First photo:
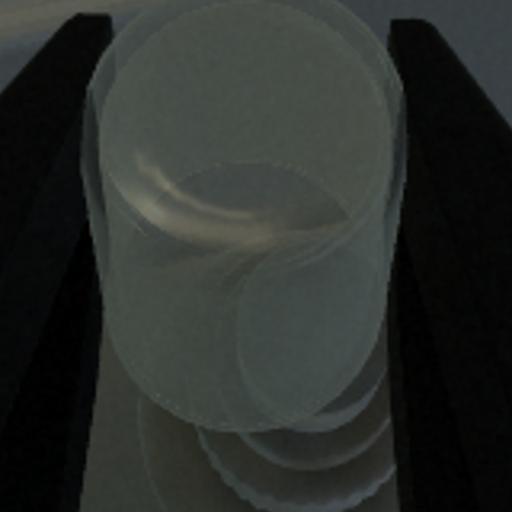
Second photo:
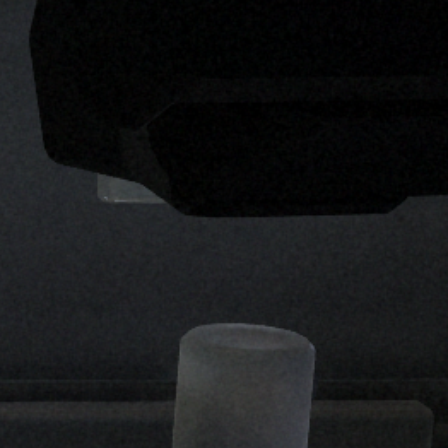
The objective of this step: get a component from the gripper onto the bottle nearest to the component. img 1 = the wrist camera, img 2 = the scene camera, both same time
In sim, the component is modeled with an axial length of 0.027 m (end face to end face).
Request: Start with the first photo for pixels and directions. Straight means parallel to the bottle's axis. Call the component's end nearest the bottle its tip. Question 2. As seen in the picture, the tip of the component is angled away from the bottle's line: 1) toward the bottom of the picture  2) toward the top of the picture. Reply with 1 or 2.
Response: 1
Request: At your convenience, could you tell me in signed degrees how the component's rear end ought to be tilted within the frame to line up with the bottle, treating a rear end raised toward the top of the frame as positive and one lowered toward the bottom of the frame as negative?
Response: -11°
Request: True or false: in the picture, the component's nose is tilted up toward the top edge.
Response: False
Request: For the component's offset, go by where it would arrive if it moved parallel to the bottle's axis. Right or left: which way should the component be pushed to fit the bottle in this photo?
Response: It should be pushed to the right.
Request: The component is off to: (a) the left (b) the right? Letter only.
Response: a
